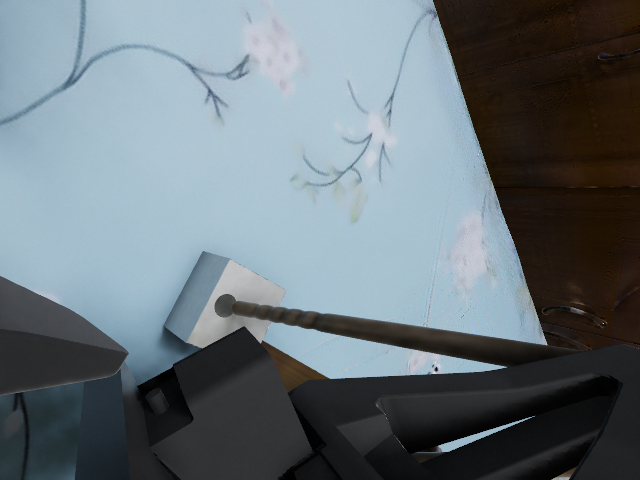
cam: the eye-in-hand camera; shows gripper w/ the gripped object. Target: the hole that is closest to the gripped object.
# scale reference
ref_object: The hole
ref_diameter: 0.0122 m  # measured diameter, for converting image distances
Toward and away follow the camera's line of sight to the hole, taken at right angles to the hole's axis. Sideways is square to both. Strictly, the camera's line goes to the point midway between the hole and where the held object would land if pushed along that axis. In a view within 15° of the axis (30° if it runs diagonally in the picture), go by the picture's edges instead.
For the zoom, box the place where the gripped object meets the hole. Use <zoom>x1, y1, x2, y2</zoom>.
<zoom>190, 260, 290, 360</zoom>
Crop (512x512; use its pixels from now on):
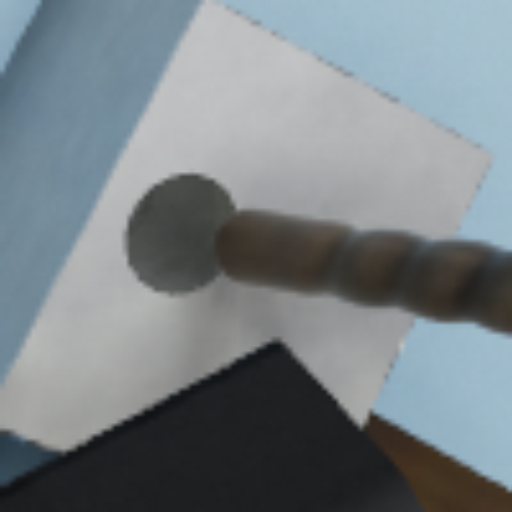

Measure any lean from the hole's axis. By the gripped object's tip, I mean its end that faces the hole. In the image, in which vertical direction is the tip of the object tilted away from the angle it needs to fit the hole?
Down

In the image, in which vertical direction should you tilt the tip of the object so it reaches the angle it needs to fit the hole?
Up

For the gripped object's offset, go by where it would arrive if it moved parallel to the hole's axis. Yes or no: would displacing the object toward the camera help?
Yes

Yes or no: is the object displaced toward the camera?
No

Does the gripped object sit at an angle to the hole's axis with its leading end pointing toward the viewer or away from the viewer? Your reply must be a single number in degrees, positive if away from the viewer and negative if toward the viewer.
-1
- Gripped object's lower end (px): (243, 245)
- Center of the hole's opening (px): (182, 234)
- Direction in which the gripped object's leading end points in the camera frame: [-0.66, 0.03, 0.75]
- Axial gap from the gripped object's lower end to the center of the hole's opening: 1.5 mm
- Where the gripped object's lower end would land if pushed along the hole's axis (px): (236, 242)
